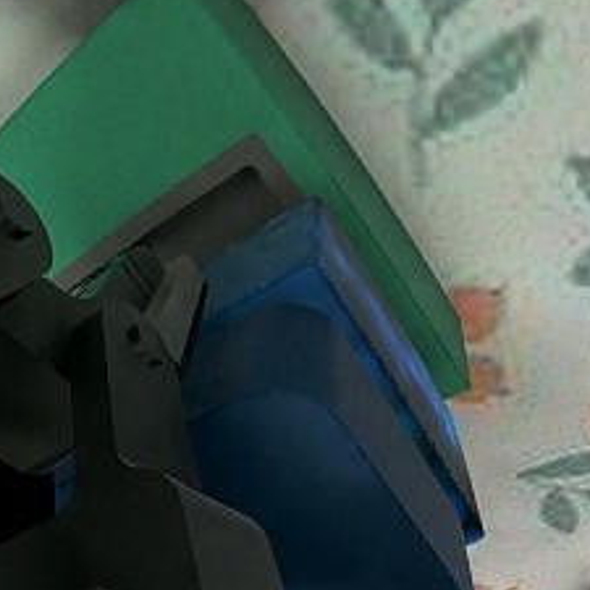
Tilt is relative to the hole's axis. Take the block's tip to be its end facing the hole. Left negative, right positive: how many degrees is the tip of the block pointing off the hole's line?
-1.7°

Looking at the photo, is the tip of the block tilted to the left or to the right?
To the left.

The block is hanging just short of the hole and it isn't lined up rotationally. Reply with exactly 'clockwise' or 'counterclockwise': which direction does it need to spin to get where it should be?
counterclockwise

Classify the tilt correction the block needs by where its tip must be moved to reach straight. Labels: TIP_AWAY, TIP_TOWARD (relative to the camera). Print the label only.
TIP_TOWARD

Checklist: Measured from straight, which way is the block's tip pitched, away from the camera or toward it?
The tip is pitched 10.7° away from the camera.

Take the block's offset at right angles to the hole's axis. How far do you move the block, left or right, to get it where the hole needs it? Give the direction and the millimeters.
13.6 mm left
